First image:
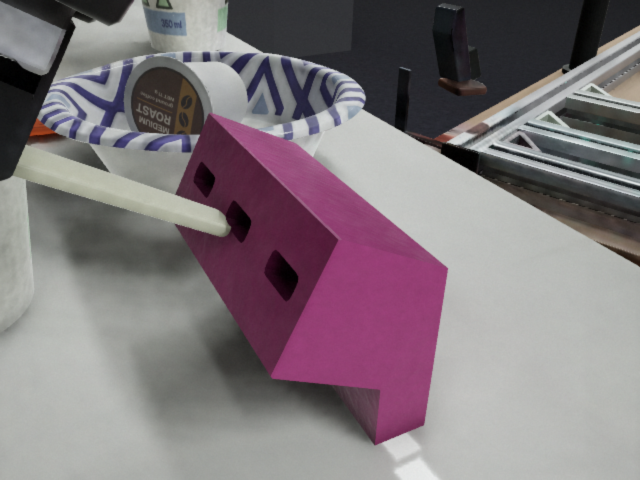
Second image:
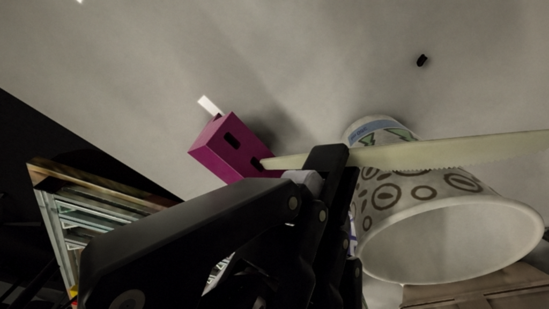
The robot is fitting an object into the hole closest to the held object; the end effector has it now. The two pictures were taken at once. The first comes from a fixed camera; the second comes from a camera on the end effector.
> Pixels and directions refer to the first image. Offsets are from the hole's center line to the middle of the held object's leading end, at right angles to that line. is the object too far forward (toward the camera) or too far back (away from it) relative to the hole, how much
too far back, 5.1 mm
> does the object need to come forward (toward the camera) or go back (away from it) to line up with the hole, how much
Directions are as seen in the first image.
forward, 5.1 mm
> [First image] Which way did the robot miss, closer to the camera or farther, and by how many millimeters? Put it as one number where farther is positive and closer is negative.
+5.1 mm
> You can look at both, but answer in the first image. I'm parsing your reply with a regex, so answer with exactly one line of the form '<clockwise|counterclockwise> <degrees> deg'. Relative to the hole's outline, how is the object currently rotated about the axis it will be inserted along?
clockwise 5 deg
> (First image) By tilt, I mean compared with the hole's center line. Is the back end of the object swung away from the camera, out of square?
Yes
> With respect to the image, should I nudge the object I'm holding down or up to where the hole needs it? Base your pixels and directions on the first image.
up
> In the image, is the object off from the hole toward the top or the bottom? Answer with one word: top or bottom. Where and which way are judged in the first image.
bottom
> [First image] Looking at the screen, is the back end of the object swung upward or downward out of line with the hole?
upward
